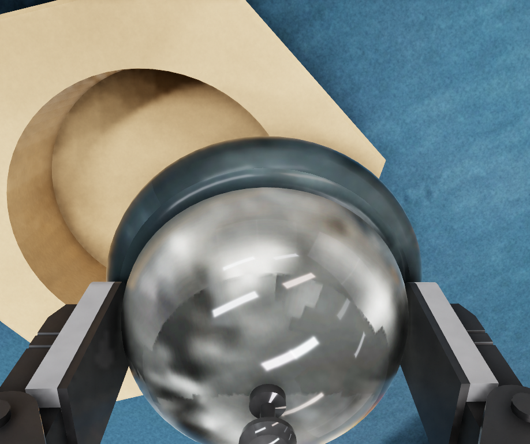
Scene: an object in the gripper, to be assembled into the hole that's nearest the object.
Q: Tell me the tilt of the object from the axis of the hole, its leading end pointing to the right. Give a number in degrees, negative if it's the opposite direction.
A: -1
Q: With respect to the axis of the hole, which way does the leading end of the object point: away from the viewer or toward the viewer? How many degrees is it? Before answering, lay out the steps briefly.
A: If it were straight, the object would be seen about 27° from end-on
It's seen about 31° from end-on
Its back end leans 31 - 27 = 4° away from the viewer, so its leading end points toward the viewer
Answer: Toward, 4°
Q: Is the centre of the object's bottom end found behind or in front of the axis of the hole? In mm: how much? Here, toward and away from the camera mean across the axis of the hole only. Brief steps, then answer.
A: Leading end at (267, 285), hole at (154, 215)
Gap along the axis ≈ 22.1 mm
Pushed straight in, it lands at (266, 252)
Its miss has a component of 7.5 px away from the viewer
Scale that way ≈ 3.07 px/mm
Offset = 7.5 / 3.07 = 2.4 mm
Answer: Behind, 2.4 mm
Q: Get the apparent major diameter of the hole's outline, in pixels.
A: 291 px
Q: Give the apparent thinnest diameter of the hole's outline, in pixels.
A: 262 px
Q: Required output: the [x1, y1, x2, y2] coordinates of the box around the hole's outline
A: [6, 68, 294, 336]
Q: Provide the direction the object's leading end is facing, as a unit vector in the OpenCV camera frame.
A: [-0.06, -0.41, 0.91]
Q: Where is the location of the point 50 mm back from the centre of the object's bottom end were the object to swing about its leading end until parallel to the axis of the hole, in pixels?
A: (268, 420)
